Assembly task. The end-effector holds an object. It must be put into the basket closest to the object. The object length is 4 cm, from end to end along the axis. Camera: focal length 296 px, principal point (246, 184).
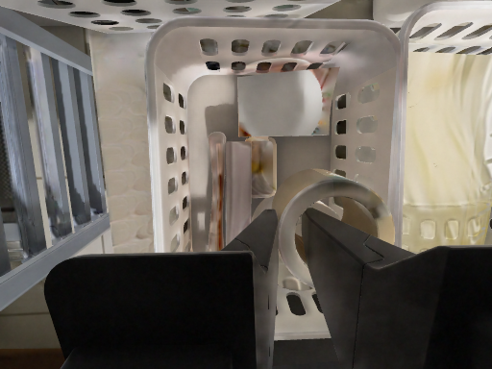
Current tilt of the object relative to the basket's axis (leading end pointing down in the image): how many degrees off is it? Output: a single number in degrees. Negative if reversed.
0

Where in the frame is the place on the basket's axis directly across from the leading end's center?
(279, 195)

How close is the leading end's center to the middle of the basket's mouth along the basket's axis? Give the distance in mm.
Can't tell exactly from nearly end-on: roughly 0 to 13 mm. A side view would help.

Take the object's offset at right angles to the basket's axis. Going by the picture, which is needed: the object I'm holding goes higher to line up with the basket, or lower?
higher

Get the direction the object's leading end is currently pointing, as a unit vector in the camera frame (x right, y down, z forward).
[0.03, -0.14, 0.99]

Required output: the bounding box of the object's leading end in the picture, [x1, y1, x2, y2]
[271, 168, 355, 250]

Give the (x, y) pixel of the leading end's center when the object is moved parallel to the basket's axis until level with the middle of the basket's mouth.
(309, 206)

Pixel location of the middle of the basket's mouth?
(277, 192)

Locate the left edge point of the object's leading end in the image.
(271, 210)

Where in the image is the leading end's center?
(313, 210)

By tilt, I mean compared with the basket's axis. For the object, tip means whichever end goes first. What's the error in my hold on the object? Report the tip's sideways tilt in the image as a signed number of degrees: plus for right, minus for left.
5°
